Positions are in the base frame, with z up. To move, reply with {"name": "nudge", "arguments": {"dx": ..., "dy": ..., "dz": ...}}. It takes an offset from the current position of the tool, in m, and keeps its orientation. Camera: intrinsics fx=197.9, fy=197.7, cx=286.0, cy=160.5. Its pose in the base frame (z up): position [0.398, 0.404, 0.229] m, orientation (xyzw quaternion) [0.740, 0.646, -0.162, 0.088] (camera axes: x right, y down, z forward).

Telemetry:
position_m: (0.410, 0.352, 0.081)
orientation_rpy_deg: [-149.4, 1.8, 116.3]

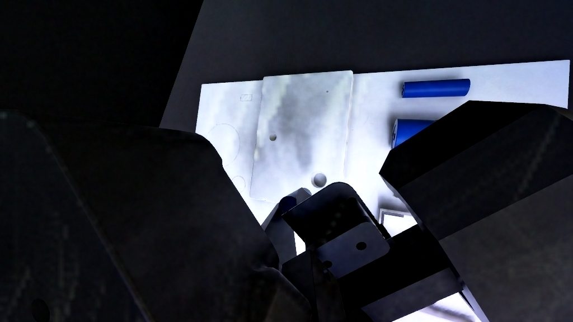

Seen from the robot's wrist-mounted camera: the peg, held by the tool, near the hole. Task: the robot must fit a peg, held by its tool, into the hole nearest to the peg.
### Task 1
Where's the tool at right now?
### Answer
(0.410, 0.352, 0.081)
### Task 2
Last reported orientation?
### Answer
[-149.4, 1.8, 116.3]
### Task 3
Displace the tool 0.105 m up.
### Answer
{"name": "nudge", "arguments": {"dx": 0.000, "dy": 0.000, "dz": 0.105}}
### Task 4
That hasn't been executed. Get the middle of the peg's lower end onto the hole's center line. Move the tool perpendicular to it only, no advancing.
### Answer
{"name": "nudge", "arguments": {"dx": -0.014, "dy": 0.010, "dz": 0.000}}
